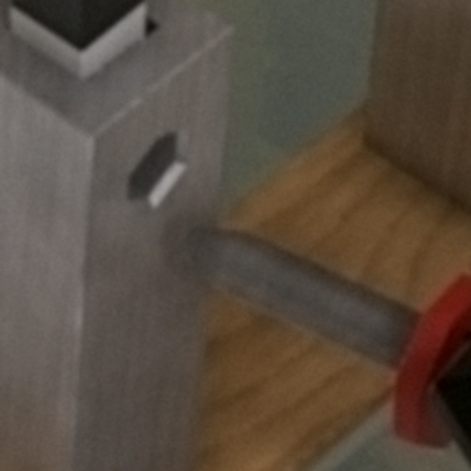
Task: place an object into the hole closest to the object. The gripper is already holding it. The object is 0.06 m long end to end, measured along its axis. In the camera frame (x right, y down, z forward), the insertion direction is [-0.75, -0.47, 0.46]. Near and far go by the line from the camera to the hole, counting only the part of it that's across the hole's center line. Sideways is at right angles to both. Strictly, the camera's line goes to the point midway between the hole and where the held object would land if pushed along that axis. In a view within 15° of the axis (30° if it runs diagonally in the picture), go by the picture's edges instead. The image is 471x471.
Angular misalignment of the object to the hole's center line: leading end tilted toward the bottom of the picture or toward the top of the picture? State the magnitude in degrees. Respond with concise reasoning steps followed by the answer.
Leading end at (190, 241)
20 mm back along its center line: (372, 325)
If it were straight, that would be at (355, 353)
The difference has a component of 32.5 px toward the top of the picture
At about 10.95 px/mm, that's 32.5 / 10.95 = 3.0 mm
Its back end leans asin(3.0 / 20) = 9° that way, so its leading end points toward the bottom of the picture
Answer: Down, 9°

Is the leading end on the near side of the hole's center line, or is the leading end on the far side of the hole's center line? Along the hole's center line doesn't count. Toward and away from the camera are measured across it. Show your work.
Leading end at (190, 241), hole at (156, 171)
Gap along the axis ≈ 4.7 mm
Pushed straight in, it lands at (153, 215)
Its miss has a component of 21.8 px to the far side
Scale that way ≈ 4.57 px/mm
Offset = 21.8 / 4.57 = 4.8 mm
Answer: Far side

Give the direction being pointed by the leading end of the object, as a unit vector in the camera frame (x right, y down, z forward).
[-0.83, -0.35, 0.43]

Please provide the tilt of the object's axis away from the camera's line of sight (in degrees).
67°

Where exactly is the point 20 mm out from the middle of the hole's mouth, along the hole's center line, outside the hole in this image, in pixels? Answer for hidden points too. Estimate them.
(321, 282)
